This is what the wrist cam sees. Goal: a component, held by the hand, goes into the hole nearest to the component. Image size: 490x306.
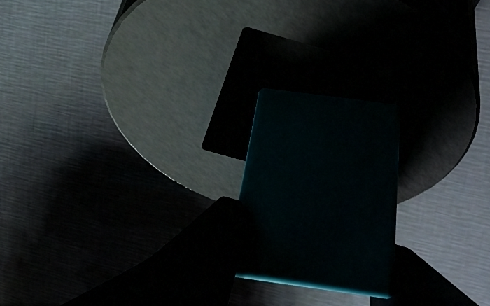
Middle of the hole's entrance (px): [285, 110]
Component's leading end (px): [322, 151]
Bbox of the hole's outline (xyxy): [200, 25, 382, 181]
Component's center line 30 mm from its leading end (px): [308, 279]
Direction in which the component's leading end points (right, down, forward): [0.15, -0.73, 0.67]
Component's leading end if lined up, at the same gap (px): [282, 125]
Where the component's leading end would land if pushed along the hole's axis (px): [324, 136]
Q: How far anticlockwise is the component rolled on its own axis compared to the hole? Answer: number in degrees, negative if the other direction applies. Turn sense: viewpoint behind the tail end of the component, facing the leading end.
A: 13
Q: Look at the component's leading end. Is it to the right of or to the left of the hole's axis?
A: Right
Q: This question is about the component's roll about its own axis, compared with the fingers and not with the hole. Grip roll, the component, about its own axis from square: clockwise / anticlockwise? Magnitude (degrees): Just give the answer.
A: Anticlockwise, 14°
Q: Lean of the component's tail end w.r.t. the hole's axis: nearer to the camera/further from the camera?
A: Further
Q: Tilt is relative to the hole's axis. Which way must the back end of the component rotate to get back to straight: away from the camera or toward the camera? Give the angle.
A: Toward the camera, 4°
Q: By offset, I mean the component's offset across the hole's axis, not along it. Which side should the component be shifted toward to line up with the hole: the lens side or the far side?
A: the lens side
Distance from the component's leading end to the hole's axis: 11.5 mm
